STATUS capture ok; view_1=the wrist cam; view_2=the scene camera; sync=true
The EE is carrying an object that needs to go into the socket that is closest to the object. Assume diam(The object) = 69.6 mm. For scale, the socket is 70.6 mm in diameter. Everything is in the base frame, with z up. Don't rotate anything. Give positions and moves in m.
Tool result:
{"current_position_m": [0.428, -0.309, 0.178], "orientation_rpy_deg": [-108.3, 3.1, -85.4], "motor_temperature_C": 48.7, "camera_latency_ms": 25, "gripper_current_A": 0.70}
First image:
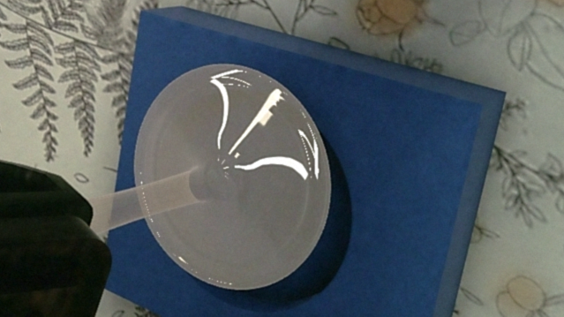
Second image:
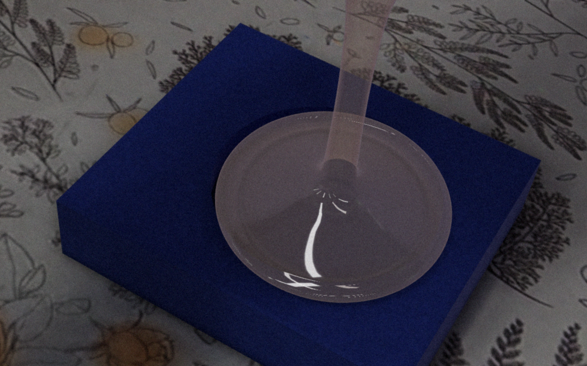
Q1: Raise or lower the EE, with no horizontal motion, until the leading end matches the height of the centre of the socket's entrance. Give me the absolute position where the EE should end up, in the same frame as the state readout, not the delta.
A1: [0.428, -0.309, 0.175]
